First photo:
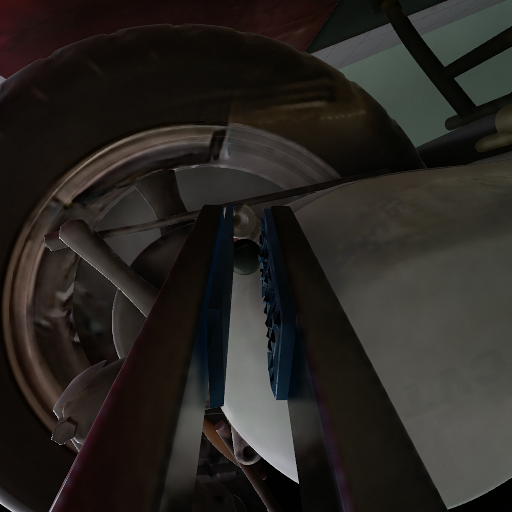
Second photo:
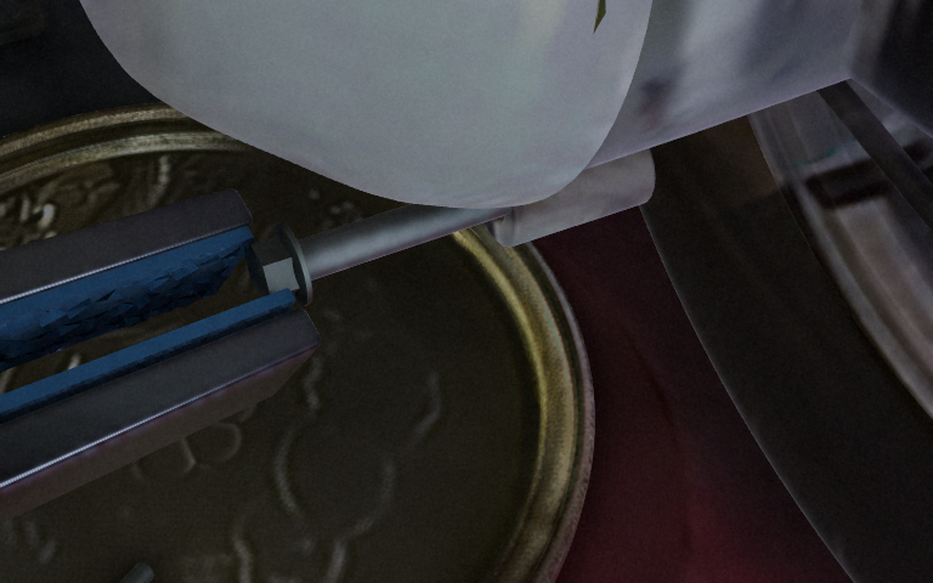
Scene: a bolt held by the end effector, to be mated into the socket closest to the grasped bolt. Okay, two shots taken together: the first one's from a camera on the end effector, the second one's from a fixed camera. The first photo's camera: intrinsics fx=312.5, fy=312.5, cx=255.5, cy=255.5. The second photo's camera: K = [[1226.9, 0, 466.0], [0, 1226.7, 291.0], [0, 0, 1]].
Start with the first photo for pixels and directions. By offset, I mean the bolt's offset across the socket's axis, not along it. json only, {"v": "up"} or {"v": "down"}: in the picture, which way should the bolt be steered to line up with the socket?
{"v": "up"}

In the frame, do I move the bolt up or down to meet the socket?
up

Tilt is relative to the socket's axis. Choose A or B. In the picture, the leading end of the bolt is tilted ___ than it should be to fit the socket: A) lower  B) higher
B
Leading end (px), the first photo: (234, 244)
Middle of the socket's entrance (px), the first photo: (240, 220)
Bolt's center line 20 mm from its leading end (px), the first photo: (239, 250)
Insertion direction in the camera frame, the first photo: [-0.17, -0.13, 0.98]
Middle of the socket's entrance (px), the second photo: (492, 203)
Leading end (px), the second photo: (505, 194)
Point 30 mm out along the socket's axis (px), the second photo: (317, 260)
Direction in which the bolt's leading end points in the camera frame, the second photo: [0.88, -0.31, 0.36]
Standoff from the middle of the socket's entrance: 1.9 mm
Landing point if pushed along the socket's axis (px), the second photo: (516, 190)
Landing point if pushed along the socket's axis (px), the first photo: (234, 244)

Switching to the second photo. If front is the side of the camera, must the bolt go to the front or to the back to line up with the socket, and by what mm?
To the back, 10.6 mm.

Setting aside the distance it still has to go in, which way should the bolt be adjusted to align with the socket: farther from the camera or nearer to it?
Farther
